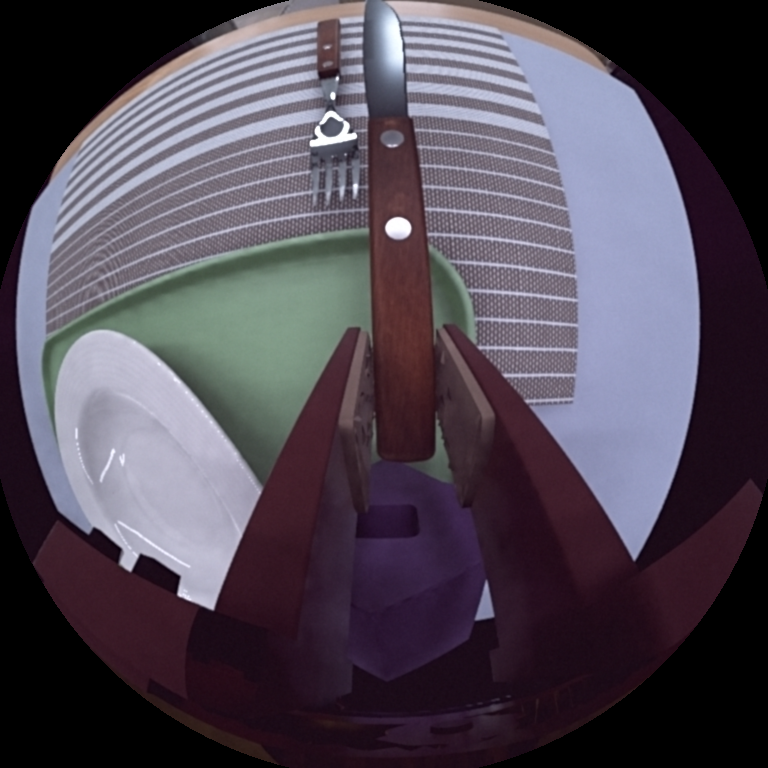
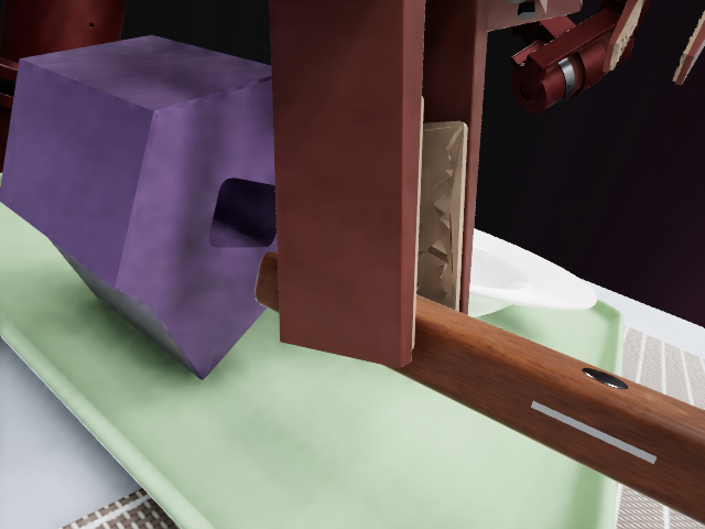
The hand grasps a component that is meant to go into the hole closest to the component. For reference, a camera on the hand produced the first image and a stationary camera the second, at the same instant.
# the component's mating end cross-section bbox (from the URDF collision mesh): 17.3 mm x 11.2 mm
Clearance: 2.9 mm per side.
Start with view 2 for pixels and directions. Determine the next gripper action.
Tilt the component's back end 4 degrees toward the bottom of the picture and 3 degrees away from the viewer, pivoting on its leading end. Move the component 8.8 mm toward the top of the picture and 5.8 mm away from the viewer. Then push it straight in.
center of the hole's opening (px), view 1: (381, 520)
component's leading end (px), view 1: (406, 456)
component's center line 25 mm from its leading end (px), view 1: (404, 375)
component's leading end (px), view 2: (276, 272)
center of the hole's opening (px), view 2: (250, 215)
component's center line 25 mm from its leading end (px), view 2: (373, 316)
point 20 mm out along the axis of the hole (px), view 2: (311, 245)
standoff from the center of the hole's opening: 19.3 mm
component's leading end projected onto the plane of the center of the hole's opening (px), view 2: (217, 239)
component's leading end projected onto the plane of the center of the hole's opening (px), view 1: (408, 507)
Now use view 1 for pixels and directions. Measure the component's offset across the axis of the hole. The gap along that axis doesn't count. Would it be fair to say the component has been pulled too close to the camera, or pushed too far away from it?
pushed
